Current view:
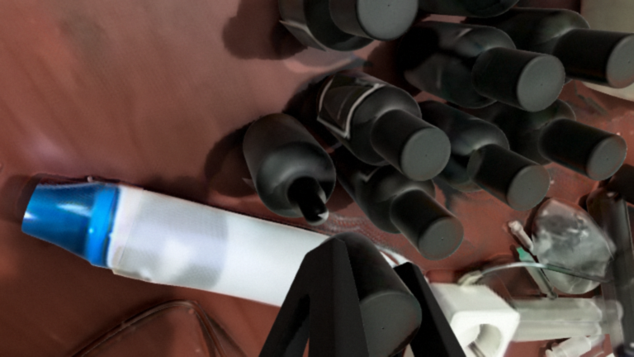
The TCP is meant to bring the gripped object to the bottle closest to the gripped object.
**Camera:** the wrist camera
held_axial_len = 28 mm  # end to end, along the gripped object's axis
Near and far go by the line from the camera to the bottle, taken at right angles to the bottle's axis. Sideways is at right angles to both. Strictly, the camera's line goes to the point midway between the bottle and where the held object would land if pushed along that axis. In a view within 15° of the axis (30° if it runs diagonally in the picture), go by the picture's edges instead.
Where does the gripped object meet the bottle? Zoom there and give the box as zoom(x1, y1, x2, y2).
zoom(220, 170, 400, 350)
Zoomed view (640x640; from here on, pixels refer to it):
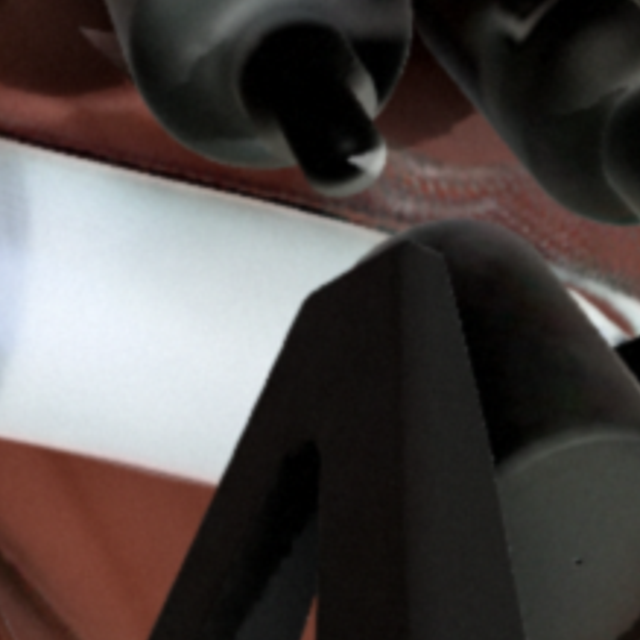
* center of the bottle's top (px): (344, 158)
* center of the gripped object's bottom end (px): (436, 325)
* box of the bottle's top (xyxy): [302, 118, 386, 197]
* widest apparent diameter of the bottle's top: 89 px
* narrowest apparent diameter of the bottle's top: 75 px
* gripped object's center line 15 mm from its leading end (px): (503, 438)
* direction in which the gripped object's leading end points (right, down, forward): [-0.28, -0.37, 0.88]
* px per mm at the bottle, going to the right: 9.7
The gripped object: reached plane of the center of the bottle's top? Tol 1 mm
no
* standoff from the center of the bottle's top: 33.3 mm
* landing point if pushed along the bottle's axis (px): (331, 143)
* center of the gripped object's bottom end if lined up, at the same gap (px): (451, 342)
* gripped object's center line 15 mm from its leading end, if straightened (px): (502, 439)
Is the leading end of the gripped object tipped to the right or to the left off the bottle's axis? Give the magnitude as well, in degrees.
1° left
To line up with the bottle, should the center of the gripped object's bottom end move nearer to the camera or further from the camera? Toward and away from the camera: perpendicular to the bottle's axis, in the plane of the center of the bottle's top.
further
